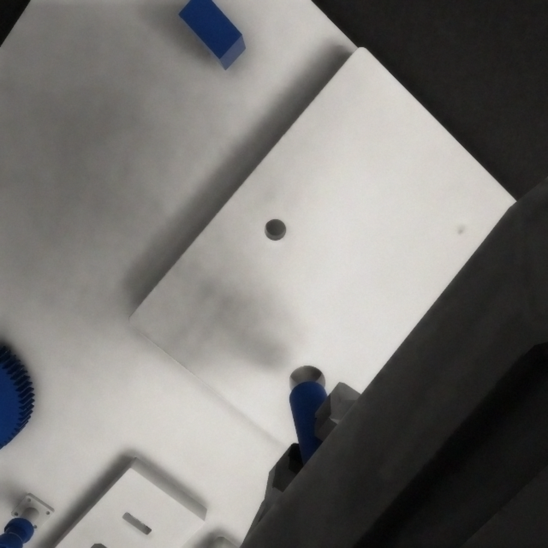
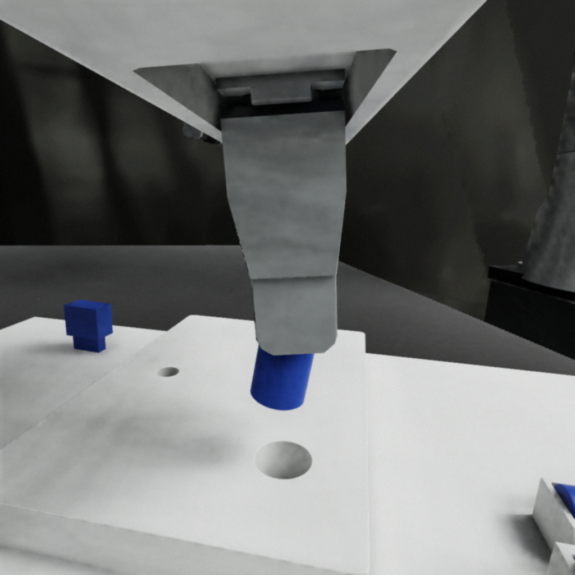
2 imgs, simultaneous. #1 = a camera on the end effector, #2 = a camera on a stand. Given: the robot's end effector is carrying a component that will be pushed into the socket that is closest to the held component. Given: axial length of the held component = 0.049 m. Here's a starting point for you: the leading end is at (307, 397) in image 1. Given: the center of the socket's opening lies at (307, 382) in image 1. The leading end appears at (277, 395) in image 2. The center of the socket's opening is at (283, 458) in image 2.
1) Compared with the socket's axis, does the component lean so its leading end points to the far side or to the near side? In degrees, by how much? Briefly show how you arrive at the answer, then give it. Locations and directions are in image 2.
Leading end at (277, 395)
10 mm back along its center line: (283, 364)
If it were straight, that would be at (278, 363)
The difference has a component of 0.1 px to the near side
At about 1.51 px/mm, that's 0.1 / 1.51 = 0.1 mm
Its tail end leans asin(0.1 / 10) = 1° that way, so its leading end points to the far side
Answer: Far side, 1°
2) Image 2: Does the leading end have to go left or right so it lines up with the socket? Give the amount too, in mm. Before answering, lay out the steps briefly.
Leading end at (277, 395), socket at (283, 458)
Gap along the axis ≈ 18.9 mm
Pushed straight in, it lands at (274, 452)
Its miss has a component of 8.4 px left
Scale that way ≈ 3.36 px/mm
Offset = 8.4 / 3.36 = 2.5 mm
Answer: Right, 2.5 mm
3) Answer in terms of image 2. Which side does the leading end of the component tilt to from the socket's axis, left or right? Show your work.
Leading end at (277, 395)
10 mm back along its center line: (283, 364)
If it were straight, that would be at (278, 363)
The difference has a component of 5.0 px right
At about 3.53 px/mm, that's 5.0 / 3.53 = 1.4 mm
Its tail end leans asin(1.4 / 10) = 8° that way, so its leading end points left
Answer: Left
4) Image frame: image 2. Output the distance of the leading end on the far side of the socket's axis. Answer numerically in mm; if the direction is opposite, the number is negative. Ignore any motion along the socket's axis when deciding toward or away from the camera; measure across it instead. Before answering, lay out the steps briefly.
Image 2: leading end at (277, 395), socket at (283, 458)
Image 1: leading end at (307, 397), socket at (307, 382)
Let g be the gap along the axis, d the offset away from image 2's camera, and s the offset to the right in image 2
s ≈ -2.5 mm
In image 2 it looks 16.5 mm out along the axis: 0.8 g + 0.6 d + 0.01 s = 16.5
In image 1 it looks 5.9 mm out along the axis: 0.48 g - 0.68 d + 0.55 s = 5.9
Solving: g = 18.8 mm, d = 2.5 mm
Answer: 2.5
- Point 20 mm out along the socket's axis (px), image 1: (309, 406)
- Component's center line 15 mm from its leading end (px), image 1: (314, 420)
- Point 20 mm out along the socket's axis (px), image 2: (285, 397)
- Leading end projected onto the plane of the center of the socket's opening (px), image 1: (305, 375)
